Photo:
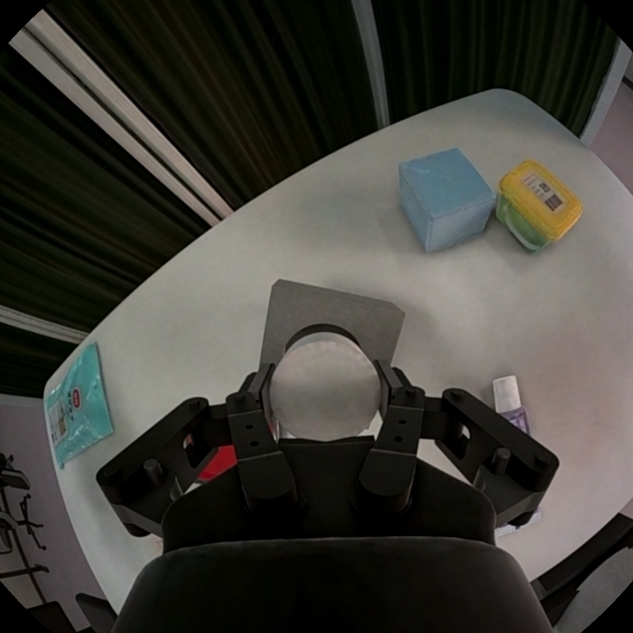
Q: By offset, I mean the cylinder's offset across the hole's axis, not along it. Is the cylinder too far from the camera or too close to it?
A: Too close to the camera, by 6.0 mm.
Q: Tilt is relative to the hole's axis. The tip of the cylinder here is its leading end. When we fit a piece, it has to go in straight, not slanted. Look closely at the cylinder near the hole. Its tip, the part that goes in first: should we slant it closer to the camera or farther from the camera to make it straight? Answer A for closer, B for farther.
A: A
